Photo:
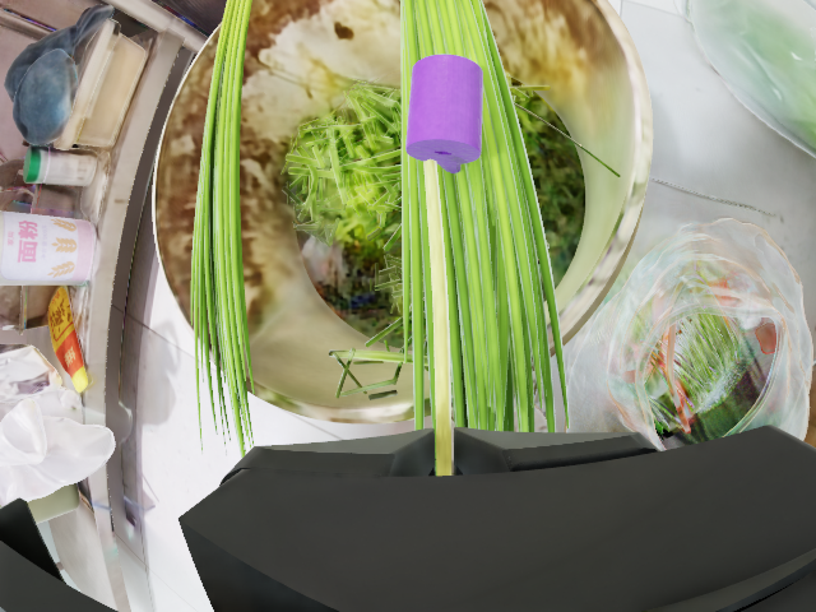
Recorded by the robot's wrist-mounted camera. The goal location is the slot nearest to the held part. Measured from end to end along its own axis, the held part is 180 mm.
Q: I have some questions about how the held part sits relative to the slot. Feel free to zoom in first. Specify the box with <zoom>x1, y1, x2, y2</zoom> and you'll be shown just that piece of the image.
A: <zoom>350, 140, 490, 280</zoom>
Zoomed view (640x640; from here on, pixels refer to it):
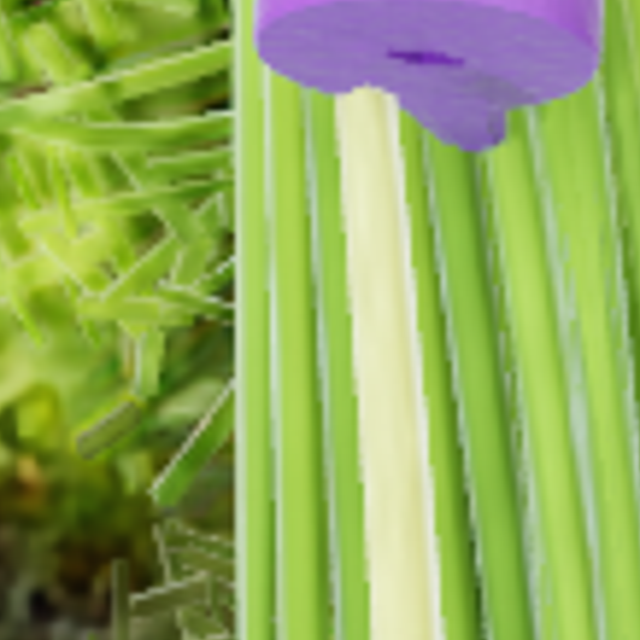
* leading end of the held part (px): (364, 85)
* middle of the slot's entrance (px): (426, 58)
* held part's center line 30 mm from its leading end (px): (386, 518)
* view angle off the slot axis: 70°
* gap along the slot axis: 5 mm
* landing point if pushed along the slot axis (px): (369, 16)
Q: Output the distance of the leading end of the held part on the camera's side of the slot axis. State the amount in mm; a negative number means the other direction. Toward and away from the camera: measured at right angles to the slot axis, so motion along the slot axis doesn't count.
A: 8
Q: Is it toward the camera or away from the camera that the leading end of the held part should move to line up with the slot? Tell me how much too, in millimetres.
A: away, 8 mm
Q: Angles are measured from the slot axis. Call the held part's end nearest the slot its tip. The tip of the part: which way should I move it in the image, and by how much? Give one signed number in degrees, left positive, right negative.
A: -6°
